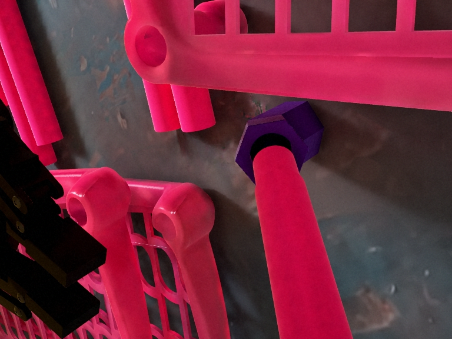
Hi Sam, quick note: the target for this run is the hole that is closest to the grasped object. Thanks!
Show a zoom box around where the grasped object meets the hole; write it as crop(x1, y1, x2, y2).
crop(140, 110, 340, 310)
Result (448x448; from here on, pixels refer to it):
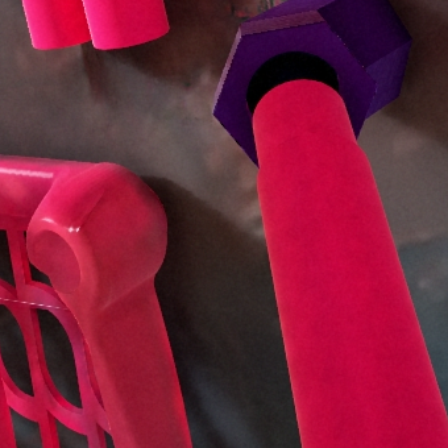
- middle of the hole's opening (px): (295, 100)
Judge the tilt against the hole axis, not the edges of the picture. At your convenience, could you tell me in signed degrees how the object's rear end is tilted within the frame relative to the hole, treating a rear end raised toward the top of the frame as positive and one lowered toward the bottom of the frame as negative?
-25°
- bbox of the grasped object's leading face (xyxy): [252, 77, 345, 155]
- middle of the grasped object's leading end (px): (299, 117)
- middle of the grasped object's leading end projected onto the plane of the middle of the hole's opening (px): (297, 112)
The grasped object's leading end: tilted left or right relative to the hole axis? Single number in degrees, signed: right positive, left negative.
-5
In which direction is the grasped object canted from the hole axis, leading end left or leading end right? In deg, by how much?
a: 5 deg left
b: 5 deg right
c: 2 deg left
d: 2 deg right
a
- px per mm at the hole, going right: 4.1
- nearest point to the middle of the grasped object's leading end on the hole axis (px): (296, 104)
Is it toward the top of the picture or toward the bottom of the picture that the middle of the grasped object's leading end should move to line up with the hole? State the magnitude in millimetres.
up, 3.0 mm
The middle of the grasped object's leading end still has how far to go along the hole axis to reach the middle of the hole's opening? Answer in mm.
Can't tell exactly from nearly end-on: about 0 to 21 mm. A side view would settle it.
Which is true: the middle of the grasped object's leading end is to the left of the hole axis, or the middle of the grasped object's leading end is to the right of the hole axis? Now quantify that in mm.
right, 0.6 mm
